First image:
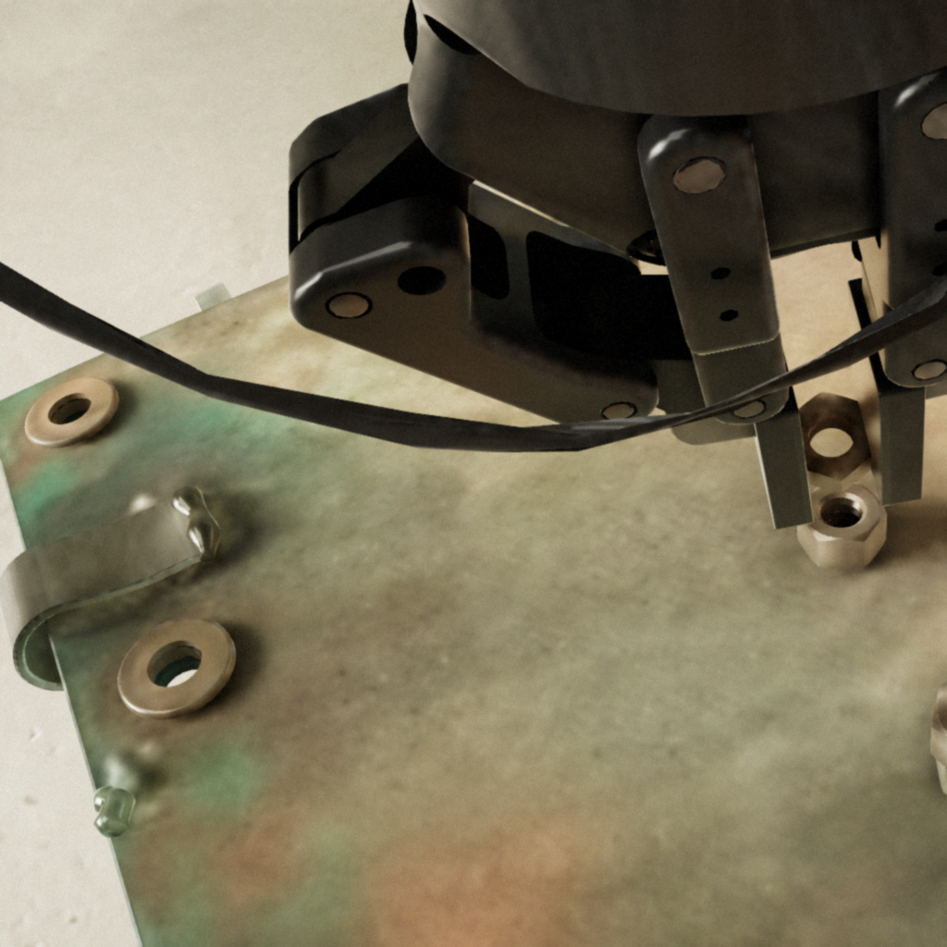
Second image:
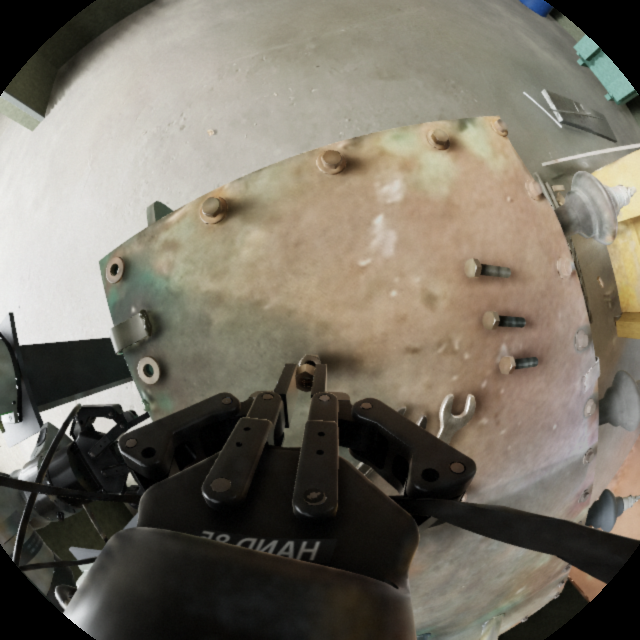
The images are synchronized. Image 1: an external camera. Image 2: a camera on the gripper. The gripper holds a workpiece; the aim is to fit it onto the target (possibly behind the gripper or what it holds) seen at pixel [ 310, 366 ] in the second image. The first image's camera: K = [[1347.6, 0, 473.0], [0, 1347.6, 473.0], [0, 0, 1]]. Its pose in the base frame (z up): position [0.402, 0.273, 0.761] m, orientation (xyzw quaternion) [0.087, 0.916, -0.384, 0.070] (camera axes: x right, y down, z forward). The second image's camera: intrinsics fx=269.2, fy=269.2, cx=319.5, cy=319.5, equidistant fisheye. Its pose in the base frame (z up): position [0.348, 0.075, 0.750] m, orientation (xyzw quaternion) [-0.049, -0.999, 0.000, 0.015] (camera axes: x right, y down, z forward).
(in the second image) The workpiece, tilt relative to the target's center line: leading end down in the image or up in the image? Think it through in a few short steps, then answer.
Leading end at (307, 373)
10 mm back along its center line: (305, 384)
If it were straight, that would be at (306, 377)
The difference has a component of 7.5 px down in the image
At about 1.67 px/mm, that's 7.5 / 1.67 = 4.5 mm
Its rear end leans asin(4.5 / 10) = 27° that way, so its leading end points up in the image
=> up

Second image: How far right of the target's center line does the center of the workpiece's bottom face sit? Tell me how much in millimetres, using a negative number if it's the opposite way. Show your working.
Leading end at (307, 373), target at (310, 366)
Gap along the axis ≈ 17.9 mm
Pushed straight on, it lands at (307, 368)
Its miss has a component of 2.8 px left
Scale that way ≈ 1.47 px/mm
Offset = 2.8 / 1.47 = 1.9 mm
=> -1.9

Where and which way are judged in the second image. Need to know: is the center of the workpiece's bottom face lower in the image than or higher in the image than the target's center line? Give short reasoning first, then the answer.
Leading end at (307, 373), target at (310, 366)
Gap along the axis ≈ 17.9 mm
Pushed straight on, it lands at (307, 368)
Its miss has a component of 2.5 px down in the image
Scale that way ≈ 1.45 px/mm
Offset = 2.5 / 1.45 = 1.7 mm
=> lower

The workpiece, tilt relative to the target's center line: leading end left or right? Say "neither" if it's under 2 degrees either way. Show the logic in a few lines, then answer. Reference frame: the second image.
Leading end at (307, 373)
10 mm back along its center line: (305, 384)
If it were straight, that would be at (306, 377)
The difference has a component of 1.5 px left
At about 1.73 px/mm, that's 1.5 / 1.73 = 0.9 mm
Its rear end leans asin(0.9 / 10) = 5° that way, so its leading end points right
=> right

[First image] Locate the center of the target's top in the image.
(841, 509)

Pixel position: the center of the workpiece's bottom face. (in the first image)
(831, 449)

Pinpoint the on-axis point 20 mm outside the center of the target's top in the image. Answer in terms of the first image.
(840, 433)

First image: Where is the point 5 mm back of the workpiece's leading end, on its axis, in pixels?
(831, 441)

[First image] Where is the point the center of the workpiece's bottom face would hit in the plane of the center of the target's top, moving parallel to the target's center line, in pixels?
(832, 518)

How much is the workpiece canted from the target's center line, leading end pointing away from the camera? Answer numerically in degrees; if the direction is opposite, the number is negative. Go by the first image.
+27
